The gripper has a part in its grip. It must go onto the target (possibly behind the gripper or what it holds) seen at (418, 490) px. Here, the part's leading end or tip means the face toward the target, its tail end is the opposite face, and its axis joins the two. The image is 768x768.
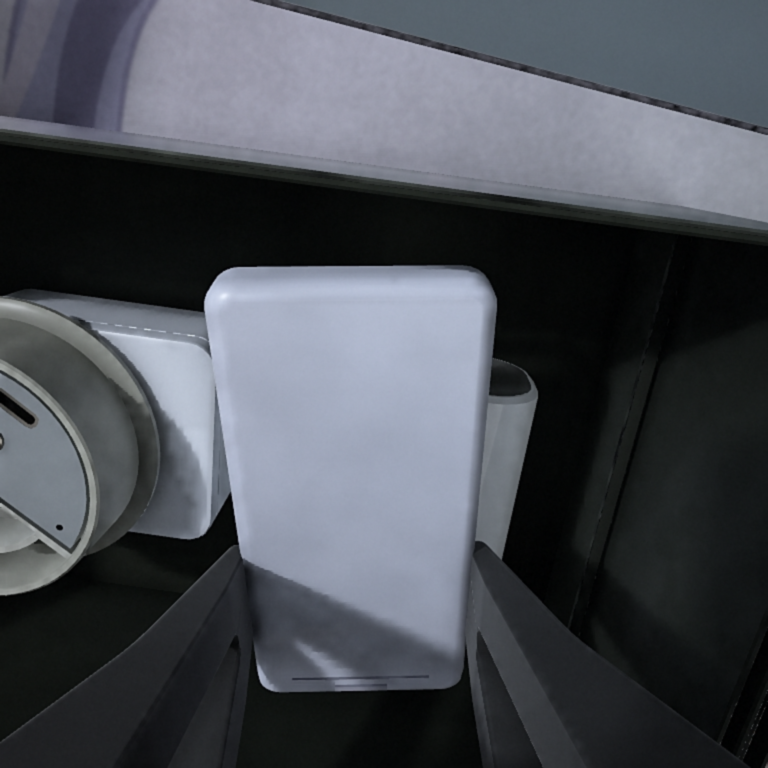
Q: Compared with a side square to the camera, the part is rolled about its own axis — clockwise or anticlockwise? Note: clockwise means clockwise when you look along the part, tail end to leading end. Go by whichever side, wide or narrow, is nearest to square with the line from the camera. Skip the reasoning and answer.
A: anticlockwise
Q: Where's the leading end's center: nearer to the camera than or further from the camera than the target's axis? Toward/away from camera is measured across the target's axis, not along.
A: nearer
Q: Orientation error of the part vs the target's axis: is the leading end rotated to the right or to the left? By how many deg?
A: 5 deg left
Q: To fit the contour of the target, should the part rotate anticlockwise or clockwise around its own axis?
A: clockwise
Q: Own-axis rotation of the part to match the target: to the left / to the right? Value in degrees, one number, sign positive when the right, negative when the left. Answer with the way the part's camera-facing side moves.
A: 7
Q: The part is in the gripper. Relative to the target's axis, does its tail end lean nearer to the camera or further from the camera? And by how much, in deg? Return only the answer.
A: 9 deg further
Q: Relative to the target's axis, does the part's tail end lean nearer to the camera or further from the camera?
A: further
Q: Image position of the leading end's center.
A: (357, 501)
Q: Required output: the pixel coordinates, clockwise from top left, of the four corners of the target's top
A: (354, 378), (515, 400), (474, 590), (331, 570)
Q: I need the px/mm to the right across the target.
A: 5.2
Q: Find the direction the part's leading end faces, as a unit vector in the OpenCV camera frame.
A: [-0.02, -0.49, 0.87]
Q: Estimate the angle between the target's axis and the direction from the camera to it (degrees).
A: 29
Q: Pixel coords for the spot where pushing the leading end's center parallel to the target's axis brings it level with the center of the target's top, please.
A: (365, 458)
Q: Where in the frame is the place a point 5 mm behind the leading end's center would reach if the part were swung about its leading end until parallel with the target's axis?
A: (354, 517)
